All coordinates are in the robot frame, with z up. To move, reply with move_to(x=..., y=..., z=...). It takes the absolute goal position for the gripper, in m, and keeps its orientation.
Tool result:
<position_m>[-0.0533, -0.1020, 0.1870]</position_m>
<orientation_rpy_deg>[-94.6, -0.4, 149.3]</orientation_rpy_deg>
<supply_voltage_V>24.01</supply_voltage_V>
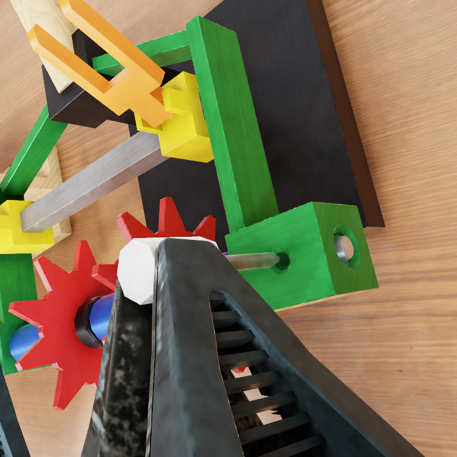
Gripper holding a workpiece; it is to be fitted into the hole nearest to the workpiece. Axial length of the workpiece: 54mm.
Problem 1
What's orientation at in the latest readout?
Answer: [-94.6, -0.4, 149.3]
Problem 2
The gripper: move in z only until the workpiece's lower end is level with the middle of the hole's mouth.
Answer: move_to(x=-0.0533, y=-0.1020, z=0.1859)
